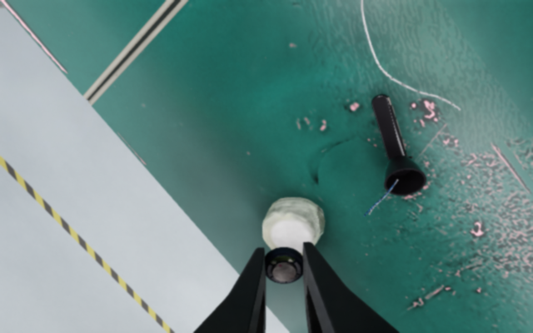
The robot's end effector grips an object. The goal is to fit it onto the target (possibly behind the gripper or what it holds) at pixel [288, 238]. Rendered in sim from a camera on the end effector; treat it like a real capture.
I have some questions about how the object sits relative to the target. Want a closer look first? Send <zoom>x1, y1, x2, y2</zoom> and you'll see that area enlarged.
<zoom>240, 180, 350, 290</zoom>
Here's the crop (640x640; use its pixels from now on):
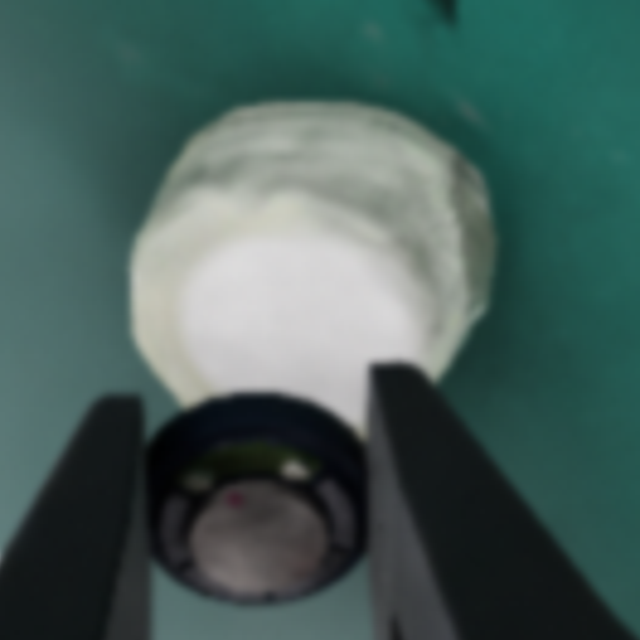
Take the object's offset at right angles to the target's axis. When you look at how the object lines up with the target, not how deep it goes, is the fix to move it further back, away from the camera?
No
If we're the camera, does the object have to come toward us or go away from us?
toward us
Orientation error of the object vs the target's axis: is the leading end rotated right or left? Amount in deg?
13° left
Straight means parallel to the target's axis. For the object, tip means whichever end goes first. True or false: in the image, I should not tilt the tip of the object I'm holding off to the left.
True
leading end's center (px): (255, 485)
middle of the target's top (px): (284, 343)
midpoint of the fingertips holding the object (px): (255, 453)
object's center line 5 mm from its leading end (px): (258, 542)
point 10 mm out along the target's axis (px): (256, 438)
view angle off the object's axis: 44°
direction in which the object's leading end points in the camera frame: [0.02, -0.44, 0.90]
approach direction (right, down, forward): [0.25, -0.43, 0.87]
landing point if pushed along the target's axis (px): (290, 363)
